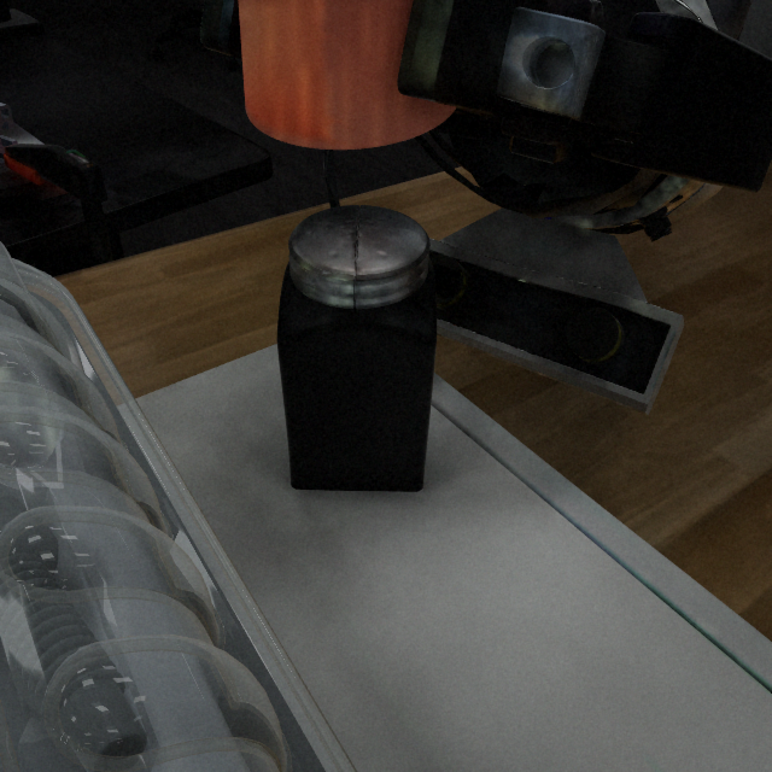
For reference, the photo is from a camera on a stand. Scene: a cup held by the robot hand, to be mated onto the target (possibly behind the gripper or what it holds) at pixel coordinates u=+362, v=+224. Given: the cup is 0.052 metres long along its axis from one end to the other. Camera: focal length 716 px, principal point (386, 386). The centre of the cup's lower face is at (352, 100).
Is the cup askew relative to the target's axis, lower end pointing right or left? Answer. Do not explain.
right

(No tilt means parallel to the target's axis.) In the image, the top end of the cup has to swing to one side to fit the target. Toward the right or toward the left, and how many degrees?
Toward the right, 4°

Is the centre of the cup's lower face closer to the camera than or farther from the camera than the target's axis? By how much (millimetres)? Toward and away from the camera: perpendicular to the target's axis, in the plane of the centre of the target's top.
closer, 3.1 mm

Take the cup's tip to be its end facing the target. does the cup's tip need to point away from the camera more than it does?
no

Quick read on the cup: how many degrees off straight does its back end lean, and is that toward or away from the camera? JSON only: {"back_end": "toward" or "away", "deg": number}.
{"back_end": "toward", "deg": 5}

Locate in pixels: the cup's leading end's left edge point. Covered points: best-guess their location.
(244, 103)

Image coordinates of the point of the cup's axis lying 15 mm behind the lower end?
(347, 15)

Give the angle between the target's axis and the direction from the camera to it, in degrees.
62°

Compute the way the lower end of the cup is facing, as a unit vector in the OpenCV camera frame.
[0.03, 0.70, 0.71]

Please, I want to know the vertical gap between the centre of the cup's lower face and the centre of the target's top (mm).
27.6 mm

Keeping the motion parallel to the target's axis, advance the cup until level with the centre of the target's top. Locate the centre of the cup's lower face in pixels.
(351, 231)
